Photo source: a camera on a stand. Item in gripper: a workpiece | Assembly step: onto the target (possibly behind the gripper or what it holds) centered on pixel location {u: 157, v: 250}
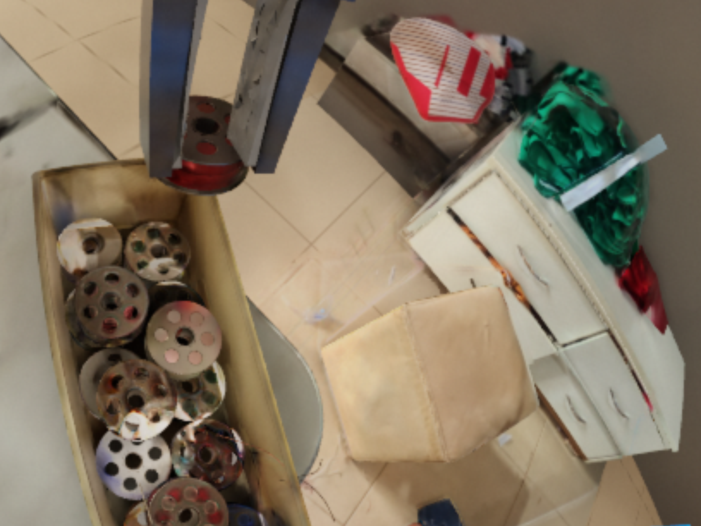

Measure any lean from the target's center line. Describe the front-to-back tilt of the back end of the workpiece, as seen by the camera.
Leaning away from the camera
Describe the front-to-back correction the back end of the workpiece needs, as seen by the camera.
Leaning toward the camera
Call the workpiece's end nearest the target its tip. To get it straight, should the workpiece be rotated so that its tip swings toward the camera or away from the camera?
Away from the camera
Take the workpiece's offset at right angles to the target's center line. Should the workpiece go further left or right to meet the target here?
left
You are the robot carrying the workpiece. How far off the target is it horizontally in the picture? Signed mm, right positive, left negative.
+4.4 mm
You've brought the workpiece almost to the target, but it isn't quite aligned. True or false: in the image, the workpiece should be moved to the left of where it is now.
True
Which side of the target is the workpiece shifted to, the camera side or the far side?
The camera side, 4.5 mm.
